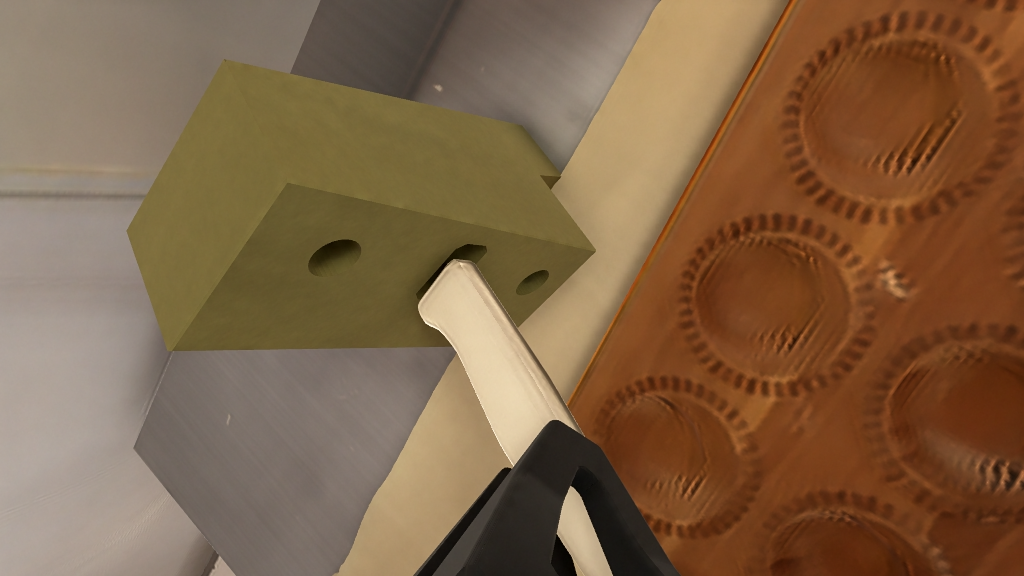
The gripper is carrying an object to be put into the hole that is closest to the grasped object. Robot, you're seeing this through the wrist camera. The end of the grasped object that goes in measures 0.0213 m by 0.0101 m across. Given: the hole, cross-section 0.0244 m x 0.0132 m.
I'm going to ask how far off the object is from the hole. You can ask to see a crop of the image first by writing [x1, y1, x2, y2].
[350, 190, 650, 490]
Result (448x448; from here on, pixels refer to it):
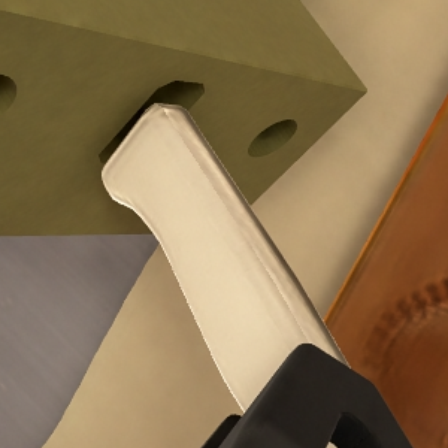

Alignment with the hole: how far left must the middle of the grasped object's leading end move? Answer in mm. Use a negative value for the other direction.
-3.3

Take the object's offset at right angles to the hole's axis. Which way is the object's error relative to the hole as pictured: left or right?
Left

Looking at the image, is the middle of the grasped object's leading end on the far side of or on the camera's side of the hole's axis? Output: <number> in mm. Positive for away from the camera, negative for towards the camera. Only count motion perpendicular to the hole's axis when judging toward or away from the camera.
-1.9

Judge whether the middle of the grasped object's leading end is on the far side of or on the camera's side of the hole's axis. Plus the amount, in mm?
1.9 mm to the camera's side

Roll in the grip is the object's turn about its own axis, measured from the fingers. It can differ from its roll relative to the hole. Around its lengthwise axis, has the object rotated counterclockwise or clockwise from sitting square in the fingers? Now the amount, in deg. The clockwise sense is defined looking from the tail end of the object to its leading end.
1° counterclockwise

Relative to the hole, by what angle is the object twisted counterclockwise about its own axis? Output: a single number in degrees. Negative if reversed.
3

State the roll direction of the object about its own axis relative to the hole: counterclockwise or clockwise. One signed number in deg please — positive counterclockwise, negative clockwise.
3

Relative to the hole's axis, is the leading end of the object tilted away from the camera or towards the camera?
Away

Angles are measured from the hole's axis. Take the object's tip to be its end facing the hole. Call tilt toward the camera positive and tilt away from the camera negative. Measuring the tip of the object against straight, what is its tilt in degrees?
-6°

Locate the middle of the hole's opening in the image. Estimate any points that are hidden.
[151, 123]

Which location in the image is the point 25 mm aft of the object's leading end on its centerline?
[197, 236]

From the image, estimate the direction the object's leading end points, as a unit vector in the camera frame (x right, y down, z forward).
[-0.47, -0.71, 0.52]

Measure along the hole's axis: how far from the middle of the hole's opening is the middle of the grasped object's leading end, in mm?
2.0 mm

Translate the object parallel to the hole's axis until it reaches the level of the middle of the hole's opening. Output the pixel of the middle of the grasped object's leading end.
[134, 128]
